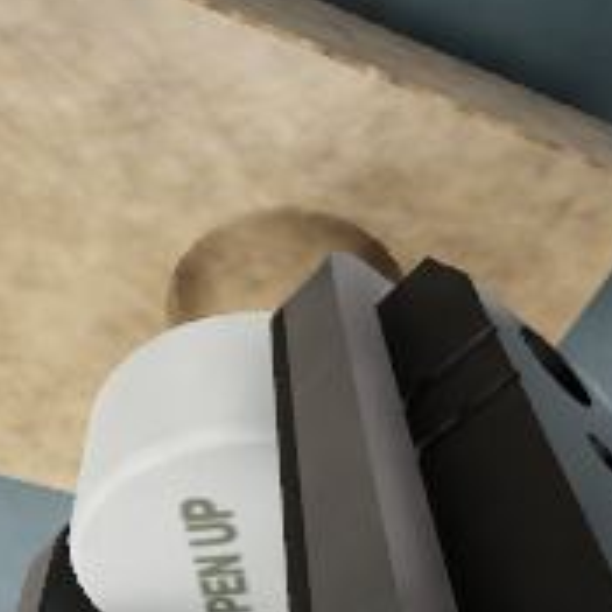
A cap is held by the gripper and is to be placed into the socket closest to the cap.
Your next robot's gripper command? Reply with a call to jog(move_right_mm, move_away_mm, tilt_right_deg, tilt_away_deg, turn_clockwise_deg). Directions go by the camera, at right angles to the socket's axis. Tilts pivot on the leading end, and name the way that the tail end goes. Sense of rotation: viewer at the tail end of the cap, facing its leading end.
jog(2.7, 7.4, -5, -1, 0)
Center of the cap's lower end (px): (256, 445)
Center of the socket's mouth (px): (288, 321)
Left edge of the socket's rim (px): (165, 313)
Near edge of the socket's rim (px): (296, 207)
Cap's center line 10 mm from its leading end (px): (259, 528)
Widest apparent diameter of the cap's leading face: 328 px
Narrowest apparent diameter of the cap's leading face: 235 px
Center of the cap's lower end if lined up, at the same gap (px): (280, 499)
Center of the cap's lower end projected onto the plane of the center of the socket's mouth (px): (271, 272)
